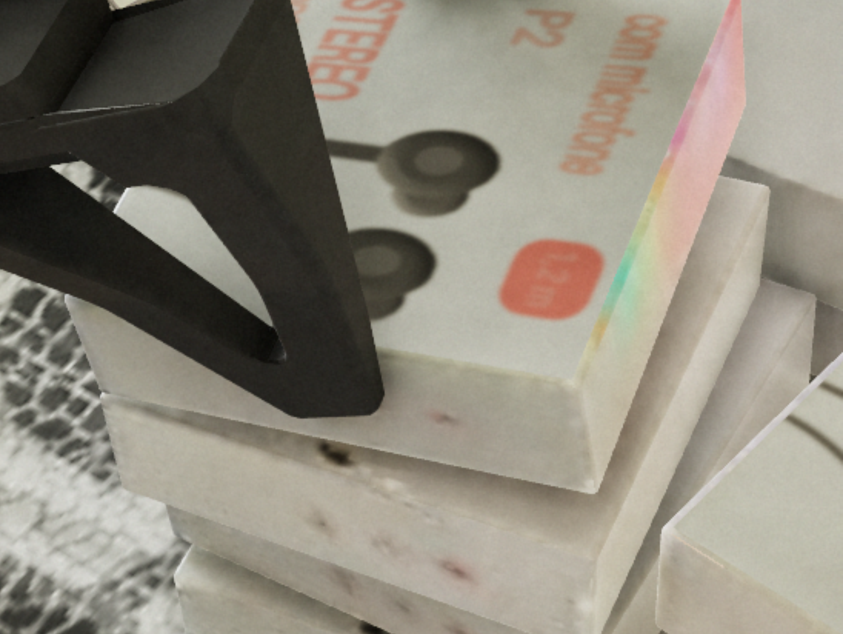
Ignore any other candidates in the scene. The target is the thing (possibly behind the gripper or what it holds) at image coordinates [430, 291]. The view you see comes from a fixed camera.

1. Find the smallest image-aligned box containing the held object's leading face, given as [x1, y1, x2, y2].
[98, 62, 748, 497]

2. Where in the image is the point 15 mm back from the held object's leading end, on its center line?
(404, 182)

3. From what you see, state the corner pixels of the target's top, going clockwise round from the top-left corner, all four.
(301, 82), (768, 183), (593, 554), (99, 397)

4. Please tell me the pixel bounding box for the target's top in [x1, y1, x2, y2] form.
[99, 82, 768, 554]

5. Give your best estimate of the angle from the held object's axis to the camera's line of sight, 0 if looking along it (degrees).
44

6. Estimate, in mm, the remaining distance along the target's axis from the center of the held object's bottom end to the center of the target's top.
9 mm

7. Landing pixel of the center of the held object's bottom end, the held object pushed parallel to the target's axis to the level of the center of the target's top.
(422, 293)

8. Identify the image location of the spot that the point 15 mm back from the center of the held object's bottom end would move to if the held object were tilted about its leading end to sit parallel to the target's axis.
(415, 182)

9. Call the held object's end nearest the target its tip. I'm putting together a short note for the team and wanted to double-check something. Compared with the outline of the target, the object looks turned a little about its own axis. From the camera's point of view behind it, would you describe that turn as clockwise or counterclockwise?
Counterclockwise

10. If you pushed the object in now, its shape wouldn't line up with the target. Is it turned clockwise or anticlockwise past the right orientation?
It's turned anticlockwise past it.

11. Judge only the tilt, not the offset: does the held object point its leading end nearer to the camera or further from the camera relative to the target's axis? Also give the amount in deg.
1° nearer

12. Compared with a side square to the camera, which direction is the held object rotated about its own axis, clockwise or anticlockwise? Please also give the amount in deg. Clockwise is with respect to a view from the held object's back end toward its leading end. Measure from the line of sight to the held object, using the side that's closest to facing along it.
28° clockwise

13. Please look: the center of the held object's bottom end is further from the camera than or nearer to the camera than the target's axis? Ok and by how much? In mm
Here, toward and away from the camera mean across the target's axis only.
0 mm

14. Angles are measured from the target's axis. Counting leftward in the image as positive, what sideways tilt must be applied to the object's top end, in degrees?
-6°
